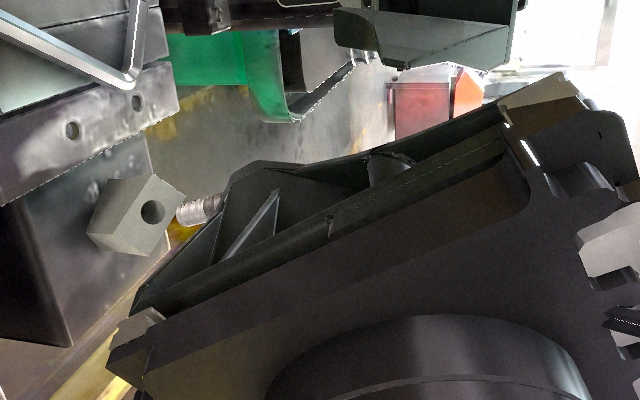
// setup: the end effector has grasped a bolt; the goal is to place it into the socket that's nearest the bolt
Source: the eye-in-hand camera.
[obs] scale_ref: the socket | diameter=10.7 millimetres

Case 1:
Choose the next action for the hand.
Swing the bolt's back end 9° down in the image and 15° closer to the camera, pivoting on its leading end. Shift the bolt 1.8 mm up in the image and 5.1 mm closer to the camera. Then guide it straight in.
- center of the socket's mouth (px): (153, 212)
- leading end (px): (184, 215)
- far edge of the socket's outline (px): (165, 211)
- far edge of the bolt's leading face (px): (193, 215)
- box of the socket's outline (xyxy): [140, 200, 165, 224]
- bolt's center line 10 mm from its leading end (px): (200, 211)
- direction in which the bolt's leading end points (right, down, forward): [-0.79, 0.19, 0.58]
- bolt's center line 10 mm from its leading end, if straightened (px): (194, 215)
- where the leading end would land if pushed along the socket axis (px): (164, 216)
